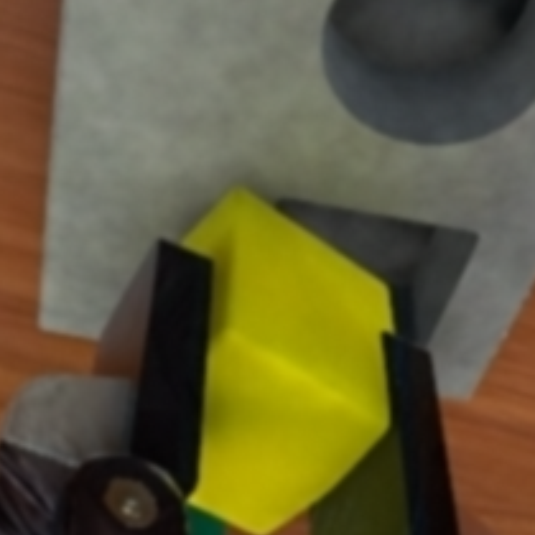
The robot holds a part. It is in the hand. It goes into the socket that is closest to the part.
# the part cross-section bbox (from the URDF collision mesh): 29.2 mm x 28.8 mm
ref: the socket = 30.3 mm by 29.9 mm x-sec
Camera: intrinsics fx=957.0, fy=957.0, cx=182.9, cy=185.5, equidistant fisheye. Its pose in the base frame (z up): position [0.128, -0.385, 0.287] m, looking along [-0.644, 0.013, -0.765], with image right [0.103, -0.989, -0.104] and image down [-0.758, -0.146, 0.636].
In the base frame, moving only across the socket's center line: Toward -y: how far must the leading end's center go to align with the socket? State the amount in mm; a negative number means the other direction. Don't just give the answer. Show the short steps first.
Move to the right ≈ 14.9 mm, along [0.18, -0.98, 0.00]
Move further from the camera ≈ 0.4 mm, along [-0.98, -0.18, 0.00]
y: 14.9 × -0.98 + 0.4 × -0.18 = -14.7 mm
Answer: 14.7
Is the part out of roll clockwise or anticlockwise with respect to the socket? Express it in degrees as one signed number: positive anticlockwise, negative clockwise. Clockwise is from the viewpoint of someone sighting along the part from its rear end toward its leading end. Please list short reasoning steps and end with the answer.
Across its leading end, its midline runs from [173, 245] to [324, 341]
Matched to the socket, that would run from [155, 278] to [346, 311]
So it's rolled about 27° clockwise
Answer: -27
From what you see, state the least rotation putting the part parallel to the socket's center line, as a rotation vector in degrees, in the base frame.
[-1, -6, 0]
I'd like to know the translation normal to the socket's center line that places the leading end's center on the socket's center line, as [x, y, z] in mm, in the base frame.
[2.3, -14.8, 0.0]
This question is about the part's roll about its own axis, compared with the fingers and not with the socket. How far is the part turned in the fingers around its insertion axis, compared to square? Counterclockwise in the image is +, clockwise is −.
-10°
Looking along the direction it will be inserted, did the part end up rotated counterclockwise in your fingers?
No
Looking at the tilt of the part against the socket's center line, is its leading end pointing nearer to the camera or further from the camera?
further
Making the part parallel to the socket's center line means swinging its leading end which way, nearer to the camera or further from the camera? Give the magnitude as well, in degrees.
nearer, 6 degrees
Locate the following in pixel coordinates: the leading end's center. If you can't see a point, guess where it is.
[252, 295]
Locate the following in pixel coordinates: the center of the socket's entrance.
[353, 289]
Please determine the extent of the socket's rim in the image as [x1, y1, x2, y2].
[235, 195, 482, 367]
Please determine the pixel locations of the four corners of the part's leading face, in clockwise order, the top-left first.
[236, 179], [390, 284], [264, 391], [117, 304]
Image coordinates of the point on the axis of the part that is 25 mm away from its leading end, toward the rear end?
[247, 421]
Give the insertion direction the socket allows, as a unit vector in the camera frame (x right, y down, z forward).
[0.10, -0.64, 0.76]
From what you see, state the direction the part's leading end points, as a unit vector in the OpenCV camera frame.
[0.08, -0.55, 0.83]
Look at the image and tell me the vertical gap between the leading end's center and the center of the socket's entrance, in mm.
1.9 mm
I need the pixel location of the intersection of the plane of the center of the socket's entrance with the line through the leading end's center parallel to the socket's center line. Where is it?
[252, 286]
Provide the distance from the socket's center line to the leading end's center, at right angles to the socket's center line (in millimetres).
14.9 mm
